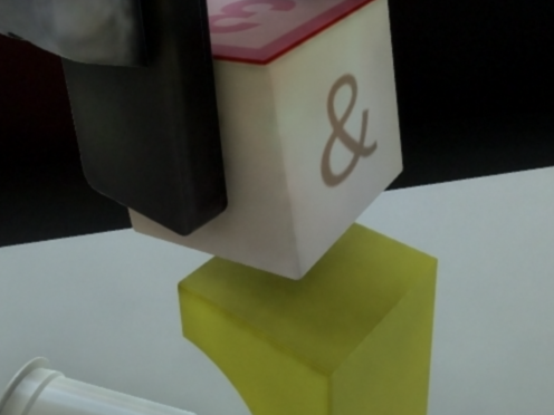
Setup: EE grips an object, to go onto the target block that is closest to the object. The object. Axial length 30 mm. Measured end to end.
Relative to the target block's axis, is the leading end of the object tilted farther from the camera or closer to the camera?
Closer
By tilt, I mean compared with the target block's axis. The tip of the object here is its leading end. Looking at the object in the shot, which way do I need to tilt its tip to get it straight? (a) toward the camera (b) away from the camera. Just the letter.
b
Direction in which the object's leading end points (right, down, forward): [0.11, 0.94, 0.33]
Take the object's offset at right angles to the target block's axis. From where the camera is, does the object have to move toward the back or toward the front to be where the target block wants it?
front
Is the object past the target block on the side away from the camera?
Yes
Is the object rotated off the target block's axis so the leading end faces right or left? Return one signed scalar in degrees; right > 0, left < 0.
6
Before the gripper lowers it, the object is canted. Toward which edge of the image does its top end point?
Left
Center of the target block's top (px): (311, 270)
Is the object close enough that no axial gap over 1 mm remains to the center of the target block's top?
No
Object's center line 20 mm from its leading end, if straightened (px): (268, 83)
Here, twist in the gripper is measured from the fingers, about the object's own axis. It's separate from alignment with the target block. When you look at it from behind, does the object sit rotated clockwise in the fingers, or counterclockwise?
counterclockwise
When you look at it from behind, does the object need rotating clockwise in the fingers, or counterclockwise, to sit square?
clockwise
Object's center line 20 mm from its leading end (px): (254, 81)
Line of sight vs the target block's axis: 50°
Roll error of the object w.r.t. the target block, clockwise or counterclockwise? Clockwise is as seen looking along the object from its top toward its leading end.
Counterclockwise
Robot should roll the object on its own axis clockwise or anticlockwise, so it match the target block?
clockwise
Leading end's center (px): (273, 200)
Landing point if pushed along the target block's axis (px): (275, 249)
